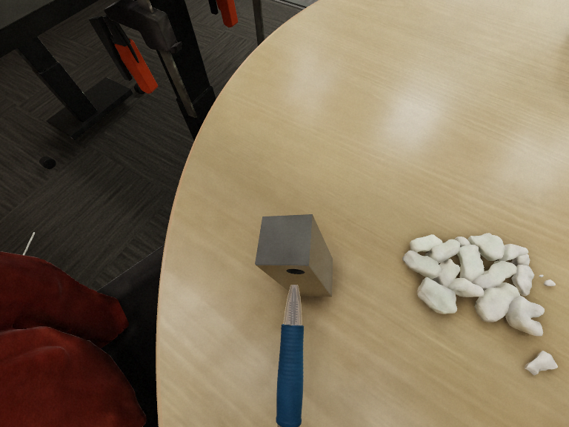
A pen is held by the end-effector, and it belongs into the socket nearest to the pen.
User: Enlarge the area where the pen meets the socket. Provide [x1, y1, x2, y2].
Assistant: [240, 250, 340, 350]
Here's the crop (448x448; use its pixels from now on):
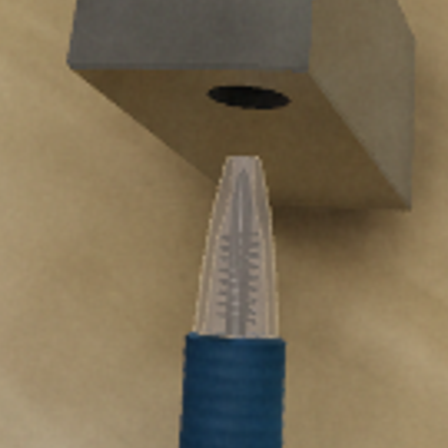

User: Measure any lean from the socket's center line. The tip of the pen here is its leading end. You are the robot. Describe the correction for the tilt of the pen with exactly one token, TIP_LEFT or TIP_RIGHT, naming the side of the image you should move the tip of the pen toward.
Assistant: TIP_RIGHT

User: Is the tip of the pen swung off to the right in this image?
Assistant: No.

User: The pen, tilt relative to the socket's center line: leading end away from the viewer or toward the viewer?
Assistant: Toward

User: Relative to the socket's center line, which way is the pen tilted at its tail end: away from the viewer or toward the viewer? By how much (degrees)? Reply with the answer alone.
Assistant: Away, 9°
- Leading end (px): [243, 156]
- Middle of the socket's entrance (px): [248, 97]
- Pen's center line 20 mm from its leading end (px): [237, 352]
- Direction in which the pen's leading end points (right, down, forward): [0.05, -0.95, 0.30]
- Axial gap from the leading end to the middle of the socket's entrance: 6.5 mm
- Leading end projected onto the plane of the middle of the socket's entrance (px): [248, 98]
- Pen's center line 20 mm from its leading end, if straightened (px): [226, 351]
